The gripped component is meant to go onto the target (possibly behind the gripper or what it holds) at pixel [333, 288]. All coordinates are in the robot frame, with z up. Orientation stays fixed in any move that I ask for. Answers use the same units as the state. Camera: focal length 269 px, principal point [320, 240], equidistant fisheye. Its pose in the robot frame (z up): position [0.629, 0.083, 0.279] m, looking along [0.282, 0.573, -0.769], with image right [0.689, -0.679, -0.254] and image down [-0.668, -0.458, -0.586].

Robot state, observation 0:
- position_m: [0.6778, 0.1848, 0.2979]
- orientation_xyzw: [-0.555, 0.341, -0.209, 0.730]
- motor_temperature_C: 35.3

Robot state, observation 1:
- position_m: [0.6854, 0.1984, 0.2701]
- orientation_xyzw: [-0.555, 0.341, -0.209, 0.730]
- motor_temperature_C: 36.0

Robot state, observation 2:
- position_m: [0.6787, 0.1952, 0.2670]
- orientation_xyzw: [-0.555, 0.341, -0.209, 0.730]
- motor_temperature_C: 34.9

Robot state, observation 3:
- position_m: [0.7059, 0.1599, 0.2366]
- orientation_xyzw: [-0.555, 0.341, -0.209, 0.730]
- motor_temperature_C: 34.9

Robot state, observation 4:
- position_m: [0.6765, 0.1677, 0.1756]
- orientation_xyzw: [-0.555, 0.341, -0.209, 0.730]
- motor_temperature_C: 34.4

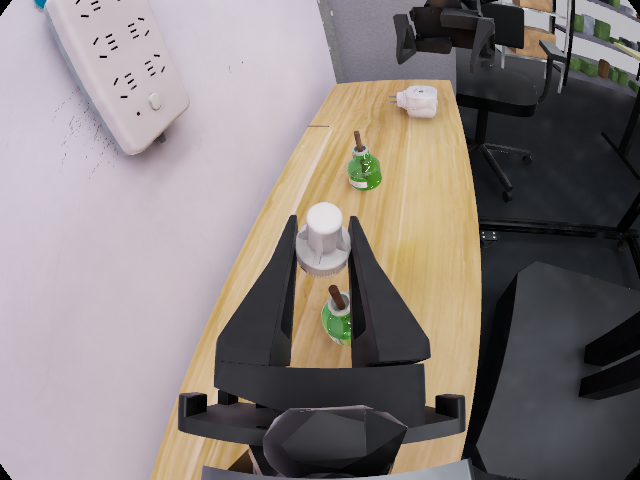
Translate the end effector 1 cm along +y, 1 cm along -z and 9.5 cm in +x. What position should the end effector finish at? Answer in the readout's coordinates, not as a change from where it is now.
[0.7715, 0.1777, 0.1656]
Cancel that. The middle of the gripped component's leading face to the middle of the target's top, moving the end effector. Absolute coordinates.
[0.6757, 0.1755, 0.1211]
